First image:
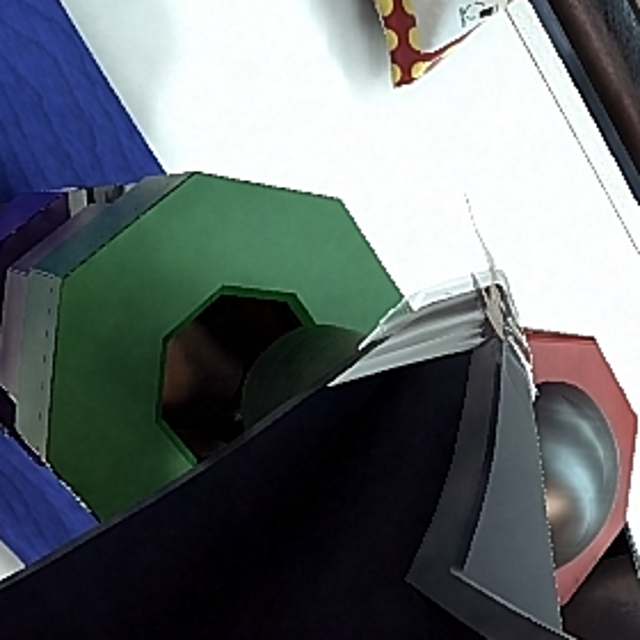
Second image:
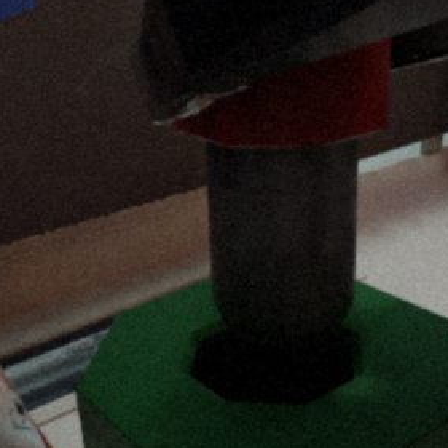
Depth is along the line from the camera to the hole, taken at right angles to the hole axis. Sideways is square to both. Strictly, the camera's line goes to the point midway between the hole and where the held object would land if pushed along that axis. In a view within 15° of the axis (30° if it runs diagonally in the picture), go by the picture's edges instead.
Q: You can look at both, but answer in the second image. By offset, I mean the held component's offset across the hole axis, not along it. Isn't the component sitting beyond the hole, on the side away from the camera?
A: Yes

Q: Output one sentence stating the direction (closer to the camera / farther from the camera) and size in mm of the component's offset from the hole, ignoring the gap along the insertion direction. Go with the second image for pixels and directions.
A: The component is 8.0 mm farther from the camera.

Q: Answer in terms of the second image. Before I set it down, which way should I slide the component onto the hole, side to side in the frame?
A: Left
